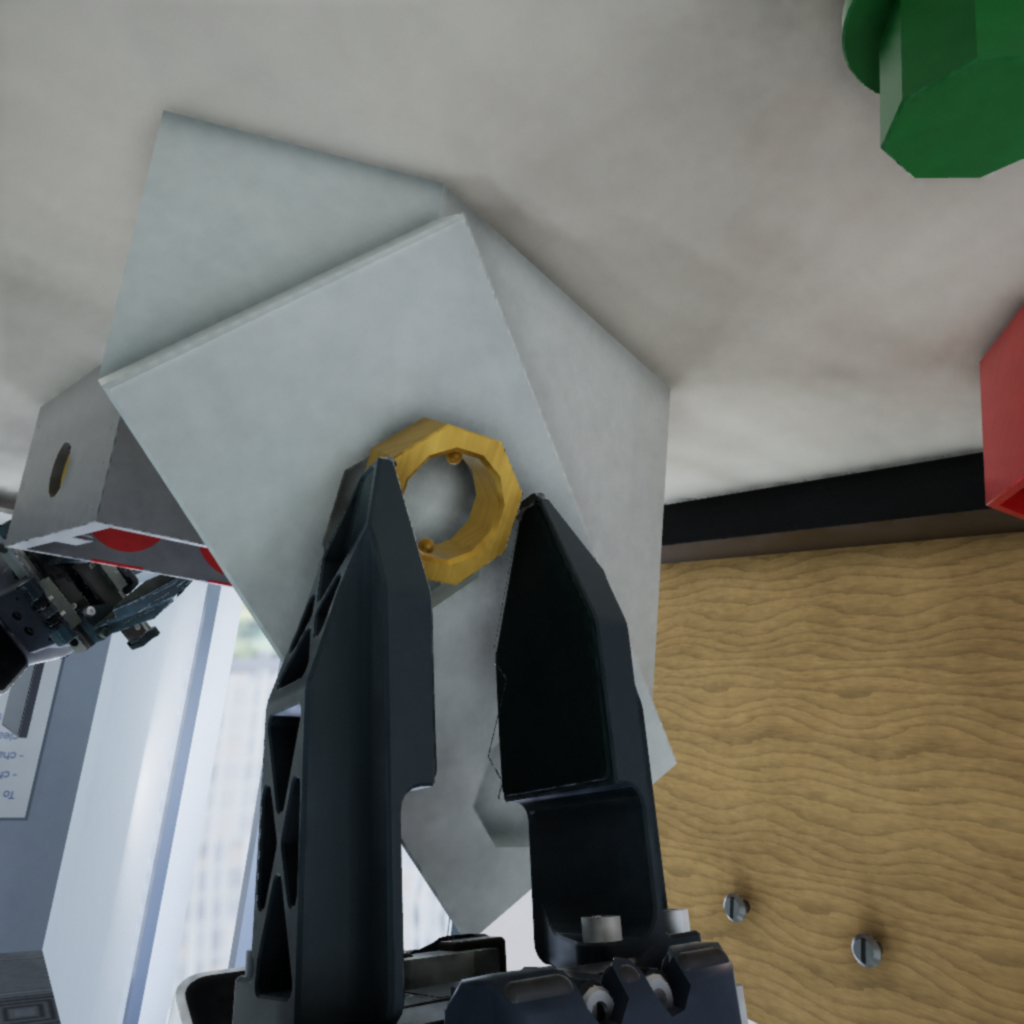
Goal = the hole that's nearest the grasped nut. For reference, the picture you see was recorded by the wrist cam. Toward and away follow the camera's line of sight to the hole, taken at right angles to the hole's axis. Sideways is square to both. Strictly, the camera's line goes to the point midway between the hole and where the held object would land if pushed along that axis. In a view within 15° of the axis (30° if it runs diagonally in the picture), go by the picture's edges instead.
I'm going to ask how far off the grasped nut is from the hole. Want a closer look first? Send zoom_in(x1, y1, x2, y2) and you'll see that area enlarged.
zoom_in(220, 290, 630, 700)
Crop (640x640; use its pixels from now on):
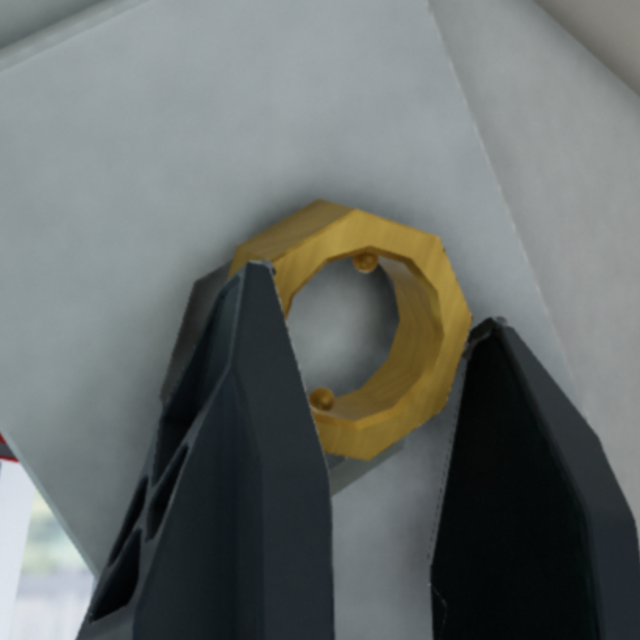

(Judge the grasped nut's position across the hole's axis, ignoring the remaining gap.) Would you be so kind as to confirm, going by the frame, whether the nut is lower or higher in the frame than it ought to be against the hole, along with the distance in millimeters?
Higher, 6.2 mm

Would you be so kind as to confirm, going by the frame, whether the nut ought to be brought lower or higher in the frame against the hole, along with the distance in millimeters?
Lower, 6.2 mm

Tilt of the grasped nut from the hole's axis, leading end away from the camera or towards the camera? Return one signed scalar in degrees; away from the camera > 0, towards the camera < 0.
-2

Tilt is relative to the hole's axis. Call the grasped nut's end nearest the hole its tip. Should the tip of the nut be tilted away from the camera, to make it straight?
Yes
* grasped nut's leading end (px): (324, 321)
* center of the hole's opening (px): (305, 370)
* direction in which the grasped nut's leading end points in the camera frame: [-0.52, -0.22, 0.82]
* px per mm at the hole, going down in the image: 8.4
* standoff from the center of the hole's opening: 1.7 mm
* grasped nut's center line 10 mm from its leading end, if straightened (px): (360, 339)
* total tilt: 2°
